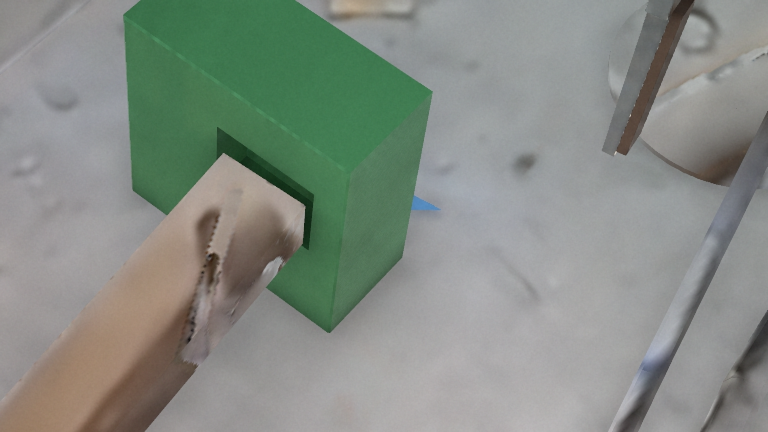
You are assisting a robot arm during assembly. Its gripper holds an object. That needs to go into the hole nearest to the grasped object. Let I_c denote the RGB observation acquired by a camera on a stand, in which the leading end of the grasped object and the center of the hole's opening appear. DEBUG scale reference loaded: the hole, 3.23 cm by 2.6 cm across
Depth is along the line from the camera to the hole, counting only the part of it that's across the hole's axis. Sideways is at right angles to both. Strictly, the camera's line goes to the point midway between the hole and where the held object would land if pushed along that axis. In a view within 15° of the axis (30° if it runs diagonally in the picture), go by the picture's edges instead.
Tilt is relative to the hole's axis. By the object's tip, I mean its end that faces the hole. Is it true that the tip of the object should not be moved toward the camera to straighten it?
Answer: Yes

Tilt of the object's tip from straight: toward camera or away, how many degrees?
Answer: Toward, 4°

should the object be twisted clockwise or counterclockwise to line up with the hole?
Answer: counterclockwise

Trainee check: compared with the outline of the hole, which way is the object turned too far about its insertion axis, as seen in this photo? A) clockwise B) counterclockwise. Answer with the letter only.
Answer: A

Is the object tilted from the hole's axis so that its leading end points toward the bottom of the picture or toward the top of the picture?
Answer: Up

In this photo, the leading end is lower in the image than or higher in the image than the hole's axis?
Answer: Lower

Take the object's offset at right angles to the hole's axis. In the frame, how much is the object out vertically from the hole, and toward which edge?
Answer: 2 mm, toward the bottom edge

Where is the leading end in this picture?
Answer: (264, 197)

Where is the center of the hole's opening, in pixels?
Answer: (263, 189)

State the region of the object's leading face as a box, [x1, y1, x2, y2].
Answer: [225, 150, 305, 243]

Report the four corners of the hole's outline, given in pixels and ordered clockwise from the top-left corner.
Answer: (217, 126), (314, 194), (308, 250), (215, 184)

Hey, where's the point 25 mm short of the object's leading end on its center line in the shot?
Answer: (203, 263)

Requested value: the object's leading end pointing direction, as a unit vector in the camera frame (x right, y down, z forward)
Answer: [0.59, -0.68, 0.43]

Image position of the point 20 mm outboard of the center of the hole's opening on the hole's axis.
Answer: (212, 237)

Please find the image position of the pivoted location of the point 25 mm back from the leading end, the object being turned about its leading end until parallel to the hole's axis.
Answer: (201, 258)

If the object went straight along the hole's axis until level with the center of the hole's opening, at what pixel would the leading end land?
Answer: (267, 194)
